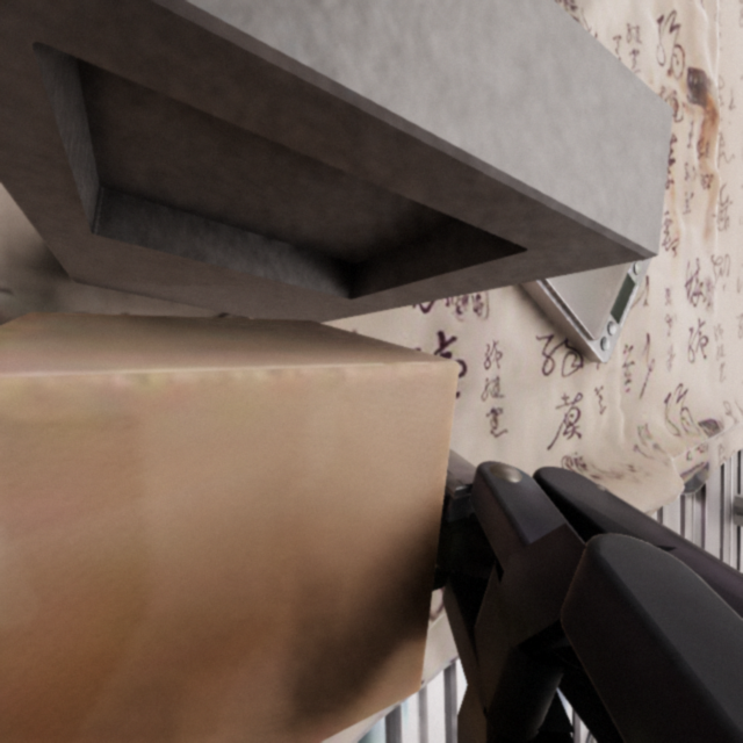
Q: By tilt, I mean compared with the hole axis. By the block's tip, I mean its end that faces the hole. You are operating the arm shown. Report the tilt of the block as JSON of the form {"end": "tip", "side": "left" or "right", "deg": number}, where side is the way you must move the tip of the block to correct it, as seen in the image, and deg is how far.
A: {"end": "tip", "side": "right", "deg": 7}
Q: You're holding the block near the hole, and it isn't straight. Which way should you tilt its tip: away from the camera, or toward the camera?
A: away
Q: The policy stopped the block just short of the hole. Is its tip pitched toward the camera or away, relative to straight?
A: Its tip is pitched toward the camera.
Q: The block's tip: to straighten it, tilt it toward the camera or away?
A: Away, by 12°.
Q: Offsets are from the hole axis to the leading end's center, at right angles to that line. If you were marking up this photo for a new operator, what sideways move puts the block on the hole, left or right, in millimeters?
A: Right, 8 mm
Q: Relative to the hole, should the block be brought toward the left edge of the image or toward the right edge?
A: It should be brought toward the right edge.
